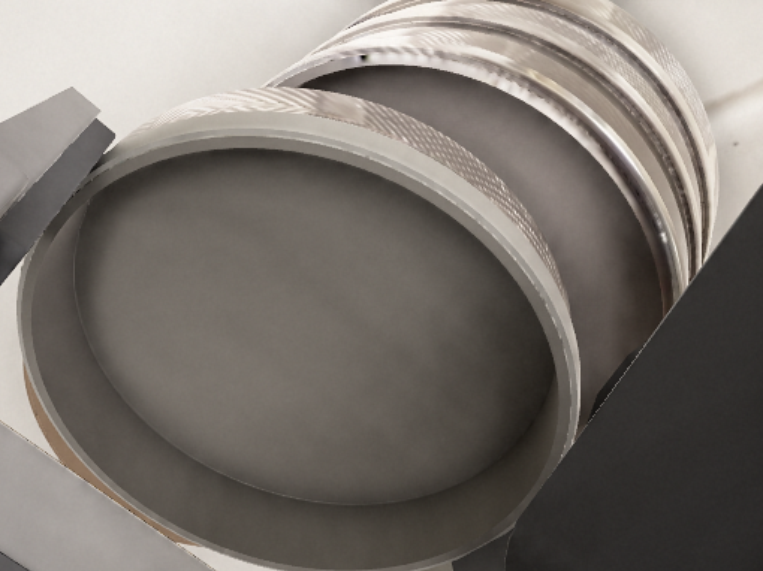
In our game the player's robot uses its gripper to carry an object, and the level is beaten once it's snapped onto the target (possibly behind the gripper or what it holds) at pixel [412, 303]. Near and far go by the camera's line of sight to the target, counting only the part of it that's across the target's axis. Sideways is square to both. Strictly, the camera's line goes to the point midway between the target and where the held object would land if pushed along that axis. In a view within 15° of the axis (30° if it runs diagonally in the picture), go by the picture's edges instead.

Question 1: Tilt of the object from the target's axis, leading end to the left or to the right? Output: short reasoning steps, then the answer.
Leading end at (308, 328)
10 mm back along its center line: (291, 377)
If it were straight, that would be at (274, 368)
The difference has a component of 18.9 px to the right
At about 8.2 px/mm, that's 18.9 / 8.2 = 2.3 mm
Its tail end leans asin(2.3 / 10) = 13° that way, so its leading end points to the left
=> left
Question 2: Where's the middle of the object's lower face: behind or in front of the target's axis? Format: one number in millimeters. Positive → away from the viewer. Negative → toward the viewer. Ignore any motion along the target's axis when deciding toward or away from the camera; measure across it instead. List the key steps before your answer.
Leading end at (308, 328), target at (412, 303)
Gap along the axis ≈ 10.6 mm
Pushed straight on, it lands at (341, 290)
Its miss has a component of 34.1 px away from the viewer
Scale that way ≈ 5.97 px/mm
Offset = 34.1 / 5.97 = 5.7 mm
=> 5.7
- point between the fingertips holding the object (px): (300, 355)
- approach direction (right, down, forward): [0.42, -0.51, 0.75]
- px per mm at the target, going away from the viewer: 6.1
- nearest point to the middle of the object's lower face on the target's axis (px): (383, 343)
